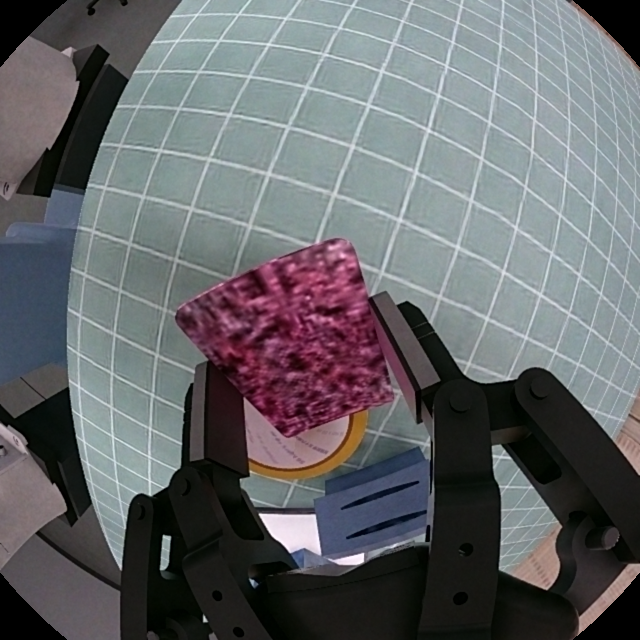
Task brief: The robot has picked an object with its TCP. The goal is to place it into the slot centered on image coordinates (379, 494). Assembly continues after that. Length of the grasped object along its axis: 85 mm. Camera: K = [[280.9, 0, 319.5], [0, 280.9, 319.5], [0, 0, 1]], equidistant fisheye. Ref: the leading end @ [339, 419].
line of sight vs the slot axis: 23 degrees
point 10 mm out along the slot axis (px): [375, 490]
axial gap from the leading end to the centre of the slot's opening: 82 mm
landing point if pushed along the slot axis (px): [380, 480]

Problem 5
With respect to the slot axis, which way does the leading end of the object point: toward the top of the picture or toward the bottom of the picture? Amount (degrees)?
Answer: 9 degrees up

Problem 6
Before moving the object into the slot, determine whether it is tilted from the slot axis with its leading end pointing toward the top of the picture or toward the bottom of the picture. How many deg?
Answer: 9 degrees up

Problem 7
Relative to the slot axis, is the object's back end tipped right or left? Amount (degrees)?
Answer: 4 degrees right

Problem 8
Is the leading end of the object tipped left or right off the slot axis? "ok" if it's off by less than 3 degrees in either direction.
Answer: left

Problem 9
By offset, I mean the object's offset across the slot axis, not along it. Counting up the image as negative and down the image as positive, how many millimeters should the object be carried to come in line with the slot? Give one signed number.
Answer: +11 mm

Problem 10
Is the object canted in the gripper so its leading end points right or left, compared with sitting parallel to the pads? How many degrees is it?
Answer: 0 degrees
